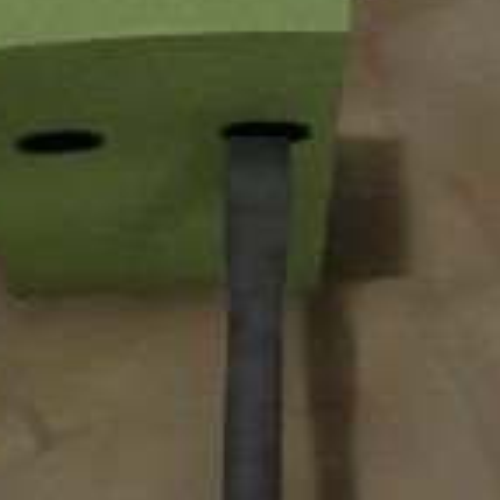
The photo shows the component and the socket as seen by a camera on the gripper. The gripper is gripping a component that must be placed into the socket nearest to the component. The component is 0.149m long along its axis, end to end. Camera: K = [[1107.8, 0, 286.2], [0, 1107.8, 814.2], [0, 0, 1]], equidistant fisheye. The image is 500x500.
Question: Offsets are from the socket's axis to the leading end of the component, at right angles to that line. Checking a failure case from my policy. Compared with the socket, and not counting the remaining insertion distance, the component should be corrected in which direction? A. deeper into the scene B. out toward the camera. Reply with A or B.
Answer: A
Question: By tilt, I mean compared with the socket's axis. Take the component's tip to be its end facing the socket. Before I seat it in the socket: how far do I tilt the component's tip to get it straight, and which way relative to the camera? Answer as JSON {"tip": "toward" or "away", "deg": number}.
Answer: {"tip": "toward", "deg": 12.5}
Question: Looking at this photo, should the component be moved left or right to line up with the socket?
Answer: It should be moved right.
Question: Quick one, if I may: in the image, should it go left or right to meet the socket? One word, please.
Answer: right
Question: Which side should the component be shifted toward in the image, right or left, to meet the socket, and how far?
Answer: Right, 1 mm
